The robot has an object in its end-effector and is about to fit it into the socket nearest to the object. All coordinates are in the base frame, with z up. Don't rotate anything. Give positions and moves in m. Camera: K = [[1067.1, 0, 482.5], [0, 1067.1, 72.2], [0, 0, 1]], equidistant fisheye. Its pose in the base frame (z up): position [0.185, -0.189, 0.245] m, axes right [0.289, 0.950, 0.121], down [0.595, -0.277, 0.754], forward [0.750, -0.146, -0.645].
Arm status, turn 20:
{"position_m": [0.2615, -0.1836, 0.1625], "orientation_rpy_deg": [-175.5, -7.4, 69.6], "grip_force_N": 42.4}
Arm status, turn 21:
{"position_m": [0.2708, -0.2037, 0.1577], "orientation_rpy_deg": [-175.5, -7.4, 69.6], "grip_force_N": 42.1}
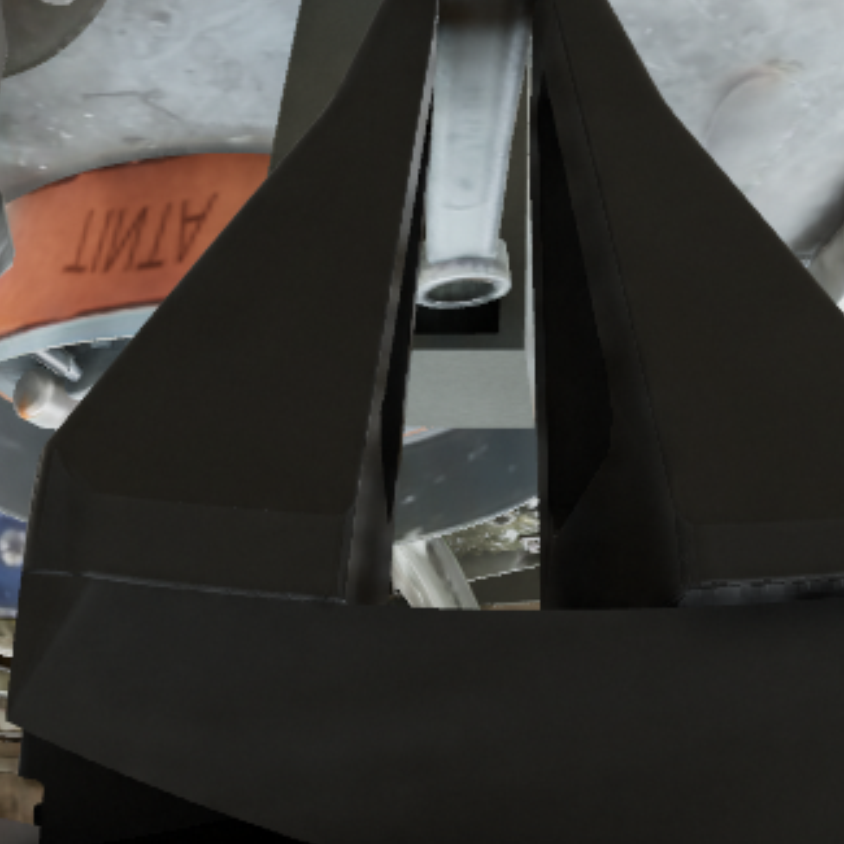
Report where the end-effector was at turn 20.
[0.2615, -0.1836, 0.1625]
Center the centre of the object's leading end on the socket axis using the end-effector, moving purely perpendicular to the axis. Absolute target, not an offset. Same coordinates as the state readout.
[0.2702, -0.2063, 0.1603]
